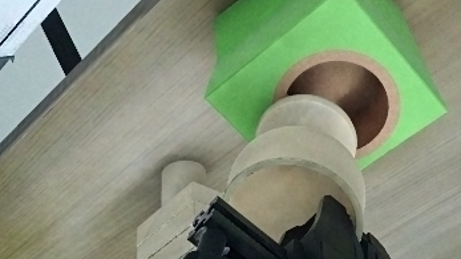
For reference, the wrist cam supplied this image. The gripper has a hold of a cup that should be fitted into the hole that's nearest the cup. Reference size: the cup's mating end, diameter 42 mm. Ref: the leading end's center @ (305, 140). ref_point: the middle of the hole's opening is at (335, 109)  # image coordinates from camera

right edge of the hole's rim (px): (388, 106)
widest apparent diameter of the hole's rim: 105 px
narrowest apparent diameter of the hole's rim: 93 px
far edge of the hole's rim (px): (337, 153)
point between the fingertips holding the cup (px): (336, 235)
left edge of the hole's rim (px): (283, 112)
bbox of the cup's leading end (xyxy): [255, 93, 356, 184]
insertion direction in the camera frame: [0.04, -0.43, 0.90]
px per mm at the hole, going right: 2.5
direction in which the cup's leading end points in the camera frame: [0.13, -0.38, 0.92]
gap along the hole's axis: 4.3 mm
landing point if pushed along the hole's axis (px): (305, 135)
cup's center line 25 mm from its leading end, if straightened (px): (306, 174)

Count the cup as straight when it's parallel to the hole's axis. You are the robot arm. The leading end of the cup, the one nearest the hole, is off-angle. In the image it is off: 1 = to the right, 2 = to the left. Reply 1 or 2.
1

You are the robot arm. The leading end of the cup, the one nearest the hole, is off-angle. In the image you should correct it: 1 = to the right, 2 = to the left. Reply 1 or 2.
2

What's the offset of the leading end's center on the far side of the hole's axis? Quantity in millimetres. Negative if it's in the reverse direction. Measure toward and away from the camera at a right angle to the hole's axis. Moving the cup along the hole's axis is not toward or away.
11.5

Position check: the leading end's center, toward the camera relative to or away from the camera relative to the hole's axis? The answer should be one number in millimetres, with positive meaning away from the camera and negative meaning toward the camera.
11.5

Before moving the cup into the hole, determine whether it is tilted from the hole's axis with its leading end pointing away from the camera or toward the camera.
away
